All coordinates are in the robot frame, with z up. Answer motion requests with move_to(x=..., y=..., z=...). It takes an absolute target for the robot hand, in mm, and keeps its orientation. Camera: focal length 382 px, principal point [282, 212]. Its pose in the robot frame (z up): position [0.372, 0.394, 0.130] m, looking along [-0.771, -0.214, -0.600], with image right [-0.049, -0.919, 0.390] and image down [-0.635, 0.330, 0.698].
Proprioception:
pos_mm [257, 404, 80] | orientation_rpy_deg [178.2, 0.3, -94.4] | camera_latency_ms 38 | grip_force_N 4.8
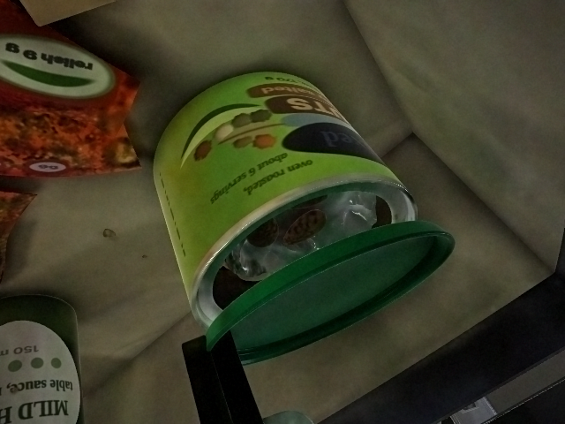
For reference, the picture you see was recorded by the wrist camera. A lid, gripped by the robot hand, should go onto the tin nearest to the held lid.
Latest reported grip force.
4.8 N
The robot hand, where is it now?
[257, 404, 80]
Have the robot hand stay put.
move_to(x=257, y=404, z=80)
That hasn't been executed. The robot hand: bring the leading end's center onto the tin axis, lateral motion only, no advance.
move_to(x=256, y=404, z=80)
